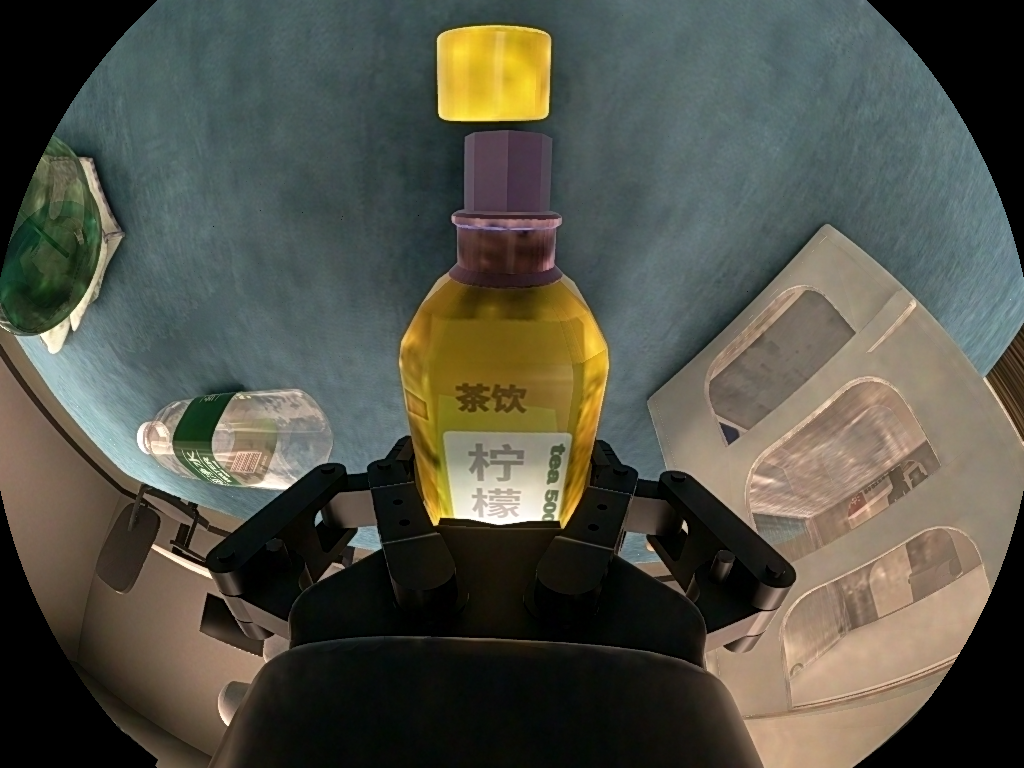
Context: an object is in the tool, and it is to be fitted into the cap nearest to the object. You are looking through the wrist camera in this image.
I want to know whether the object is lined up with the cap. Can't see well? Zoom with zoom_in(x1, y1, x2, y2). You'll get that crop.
zoom_in(320, 20, 700, 400)
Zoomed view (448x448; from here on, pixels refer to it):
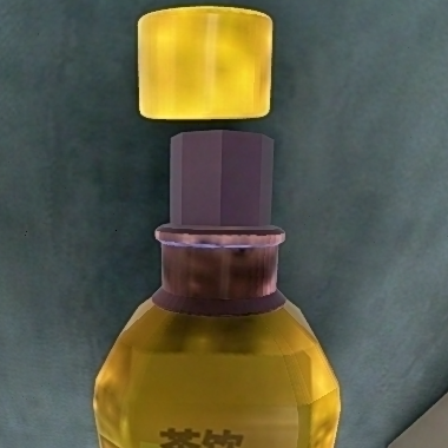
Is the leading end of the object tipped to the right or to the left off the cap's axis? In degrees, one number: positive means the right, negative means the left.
+0.7
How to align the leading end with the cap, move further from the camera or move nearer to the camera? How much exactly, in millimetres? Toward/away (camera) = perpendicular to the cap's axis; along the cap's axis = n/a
Can't tell exactly from this view: somewhere between 12 mm nearer and 2 mm further. I'd look again from closer, or from another side.
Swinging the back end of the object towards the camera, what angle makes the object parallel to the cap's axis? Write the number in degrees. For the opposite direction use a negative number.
-15.3
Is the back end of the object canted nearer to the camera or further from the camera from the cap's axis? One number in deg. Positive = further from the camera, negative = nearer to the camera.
-15.3
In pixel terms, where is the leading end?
[222, 136]
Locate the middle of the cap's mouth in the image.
[204, 114]
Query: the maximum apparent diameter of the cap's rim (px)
111
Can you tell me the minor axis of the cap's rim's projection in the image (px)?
9
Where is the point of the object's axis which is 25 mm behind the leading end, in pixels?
[220, 235]
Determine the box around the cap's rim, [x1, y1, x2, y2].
[149, 110, 260, 119]
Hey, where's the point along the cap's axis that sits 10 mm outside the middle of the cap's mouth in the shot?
[204, 153]
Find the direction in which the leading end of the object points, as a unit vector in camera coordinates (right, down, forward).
[0.02, -0.85, -0.53]
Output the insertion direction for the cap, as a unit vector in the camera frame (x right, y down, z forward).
[0.02, -0.68, -0.74]
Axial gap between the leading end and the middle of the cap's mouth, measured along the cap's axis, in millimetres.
6 mm
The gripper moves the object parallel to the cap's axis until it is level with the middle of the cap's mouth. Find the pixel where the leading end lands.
[222, 113]
